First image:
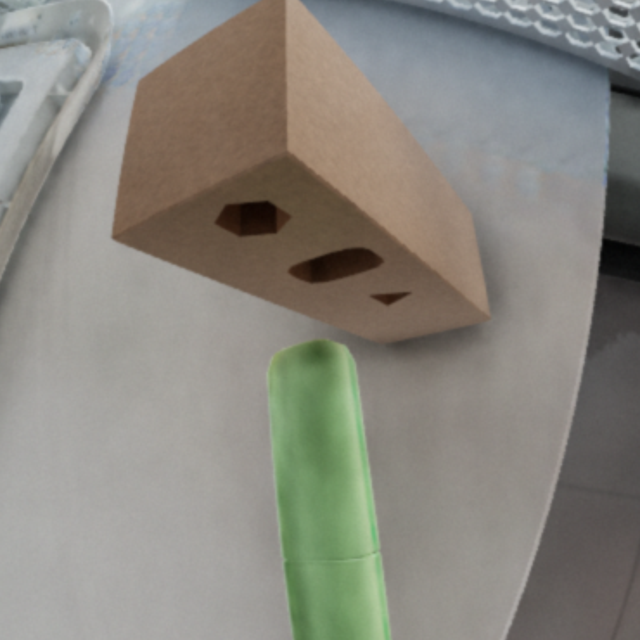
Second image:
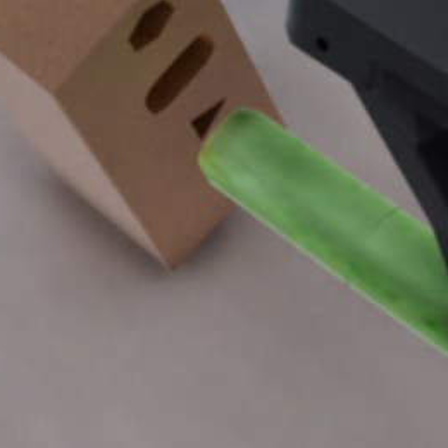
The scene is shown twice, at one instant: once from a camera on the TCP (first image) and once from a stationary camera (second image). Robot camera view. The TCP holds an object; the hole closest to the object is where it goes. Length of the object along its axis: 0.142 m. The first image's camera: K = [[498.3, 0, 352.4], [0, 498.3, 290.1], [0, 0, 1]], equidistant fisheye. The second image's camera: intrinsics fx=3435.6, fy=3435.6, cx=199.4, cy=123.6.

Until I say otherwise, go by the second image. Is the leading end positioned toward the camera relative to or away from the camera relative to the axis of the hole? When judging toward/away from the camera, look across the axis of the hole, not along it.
toward

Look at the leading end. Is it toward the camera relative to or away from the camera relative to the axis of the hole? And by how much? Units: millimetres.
4.0 mm toward

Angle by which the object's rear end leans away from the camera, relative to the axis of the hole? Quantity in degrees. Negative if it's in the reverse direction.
-1
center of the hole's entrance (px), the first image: [335, 266]
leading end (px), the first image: [308, 347]
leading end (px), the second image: [218, 136]
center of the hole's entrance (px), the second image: [180, 73]
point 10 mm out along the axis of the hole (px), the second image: [218, 104]
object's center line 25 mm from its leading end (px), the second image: [322, 209]
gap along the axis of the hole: 15.5 mm
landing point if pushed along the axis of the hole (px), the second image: [158, 87]
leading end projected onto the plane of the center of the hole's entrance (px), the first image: [304, 268]

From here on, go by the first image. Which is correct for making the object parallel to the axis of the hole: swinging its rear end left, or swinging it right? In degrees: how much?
2° left

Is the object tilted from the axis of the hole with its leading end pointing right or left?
left
